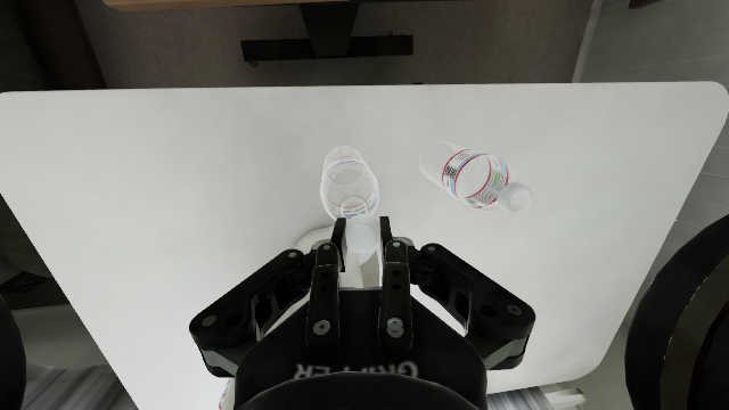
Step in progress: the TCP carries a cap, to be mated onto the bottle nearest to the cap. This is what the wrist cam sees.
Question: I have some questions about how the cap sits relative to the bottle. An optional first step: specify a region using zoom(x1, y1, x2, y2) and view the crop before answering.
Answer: zoom(300, 190, 420, 310)
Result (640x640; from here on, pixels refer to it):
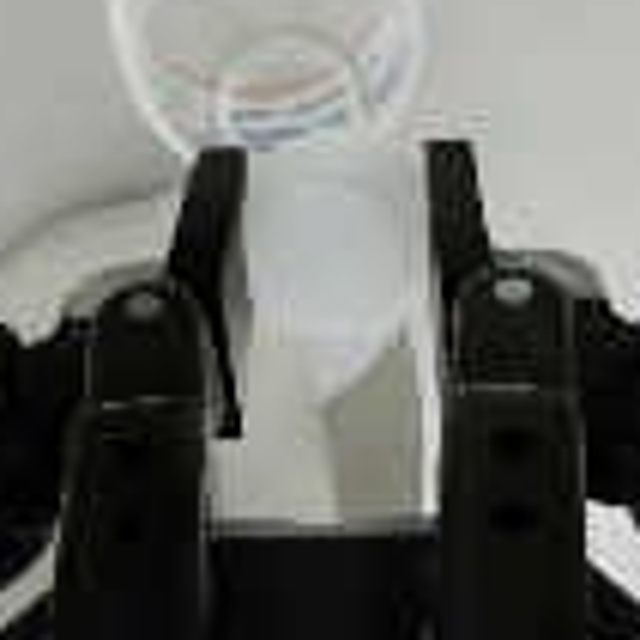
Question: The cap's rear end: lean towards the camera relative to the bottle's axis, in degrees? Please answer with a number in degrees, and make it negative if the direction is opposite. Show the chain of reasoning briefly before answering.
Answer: Leading end at (336, 214)
10 mm back along its center line: (336, 253)
If it were straight, that would be at (345, 249)
The difference has a component of 1.7 px farther from the camera
At about 6.39 px/mm, that's 1.7 / 6.39 = 0.3 mm
Its rear end leans asin(0.3 / 10) = 2° that way, so its leading end points closer to the camera
So: -2
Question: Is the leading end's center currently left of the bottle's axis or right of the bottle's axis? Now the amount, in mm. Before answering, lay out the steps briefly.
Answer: Leading end at (336, 214), bottle at (292, 126)
Gap along the axis ≈ 26.9 mm
Pushed straight on, it lands at (316, 137)
Its miss has a component of 20.8 px right
Scale that way ≈ 6.13 px/mm
Offset = 20.8 / 6.13 = 3.4 mm
So: 3.4 mm right
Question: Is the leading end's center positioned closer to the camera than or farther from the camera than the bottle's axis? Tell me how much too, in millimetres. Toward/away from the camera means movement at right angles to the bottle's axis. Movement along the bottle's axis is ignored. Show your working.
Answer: Leading end at (336, 214), bottle at (292, 126)
Gap along the axis ≈ 26.9 mm
Pushed straight on, it lands at (316, 137)
Its miss has a component of 16.2 px farther from the camera
Scale that way ≈ 5.6 px/mm
Offset = 16.2 / 5.6 = 2.9 mm
So: 2.9 mm farther
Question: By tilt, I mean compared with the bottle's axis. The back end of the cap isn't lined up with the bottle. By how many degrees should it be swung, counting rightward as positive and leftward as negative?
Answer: +8°
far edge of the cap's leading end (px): (356, 295)
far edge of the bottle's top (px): (307, 186)
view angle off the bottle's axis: 25 degrees
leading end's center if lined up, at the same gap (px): (309, 203)
